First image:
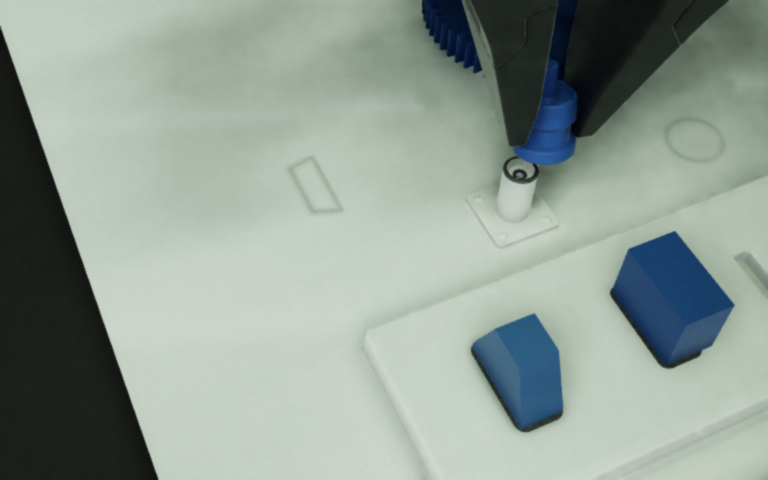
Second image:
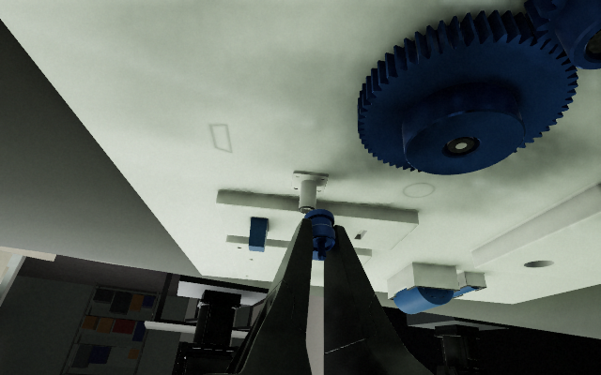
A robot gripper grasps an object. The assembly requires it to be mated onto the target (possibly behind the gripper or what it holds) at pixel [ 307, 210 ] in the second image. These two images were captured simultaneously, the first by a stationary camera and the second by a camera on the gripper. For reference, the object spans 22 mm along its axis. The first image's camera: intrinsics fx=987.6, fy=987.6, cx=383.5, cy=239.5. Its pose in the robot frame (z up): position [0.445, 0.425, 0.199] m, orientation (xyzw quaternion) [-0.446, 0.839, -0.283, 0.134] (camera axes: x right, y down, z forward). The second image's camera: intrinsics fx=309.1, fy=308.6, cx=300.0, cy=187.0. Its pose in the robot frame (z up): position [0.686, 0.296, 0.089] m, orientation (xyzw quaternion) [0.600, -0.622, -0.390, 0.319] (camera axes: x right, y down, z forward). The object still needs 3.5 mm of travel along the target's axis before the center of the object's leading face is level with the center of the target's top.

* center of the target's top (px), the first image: (521,168)
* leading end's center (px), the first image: (543,149)
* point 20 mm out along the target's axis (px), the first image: (533,109)
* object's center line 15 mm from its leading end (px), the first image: (547,92)
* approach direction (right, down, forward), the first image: [-0.03, 0.59, 0.80]
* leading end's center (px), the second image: (318,218)
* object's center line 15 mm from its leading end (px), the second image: (320,243)
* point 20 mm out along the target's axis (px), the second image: (304,250)
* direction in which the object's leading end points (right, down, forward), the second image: [-0.02, -0.70, 0.71]
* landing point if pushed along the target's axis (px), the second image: (319,211)
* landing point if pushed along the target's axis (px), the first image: (541,159)
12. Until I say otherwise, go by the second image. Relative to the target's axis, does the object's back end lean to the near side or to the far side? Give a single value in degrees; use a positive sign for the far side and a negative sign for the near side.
-16
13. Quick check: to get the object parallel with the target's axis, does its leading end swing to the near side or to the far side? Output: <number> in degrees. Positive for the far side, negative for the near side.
-16
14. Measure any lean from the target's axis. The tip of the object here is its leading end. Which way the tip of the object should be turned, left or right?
It should be turned to the right.
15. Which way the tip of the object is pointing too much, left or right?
It points too much to the left.
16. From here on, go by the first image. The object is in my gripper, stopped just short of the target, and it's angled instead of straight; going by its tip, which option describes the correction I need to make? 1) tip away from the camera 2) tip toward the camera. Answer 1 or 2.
1
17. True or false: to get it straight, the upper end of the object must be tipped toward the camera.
True
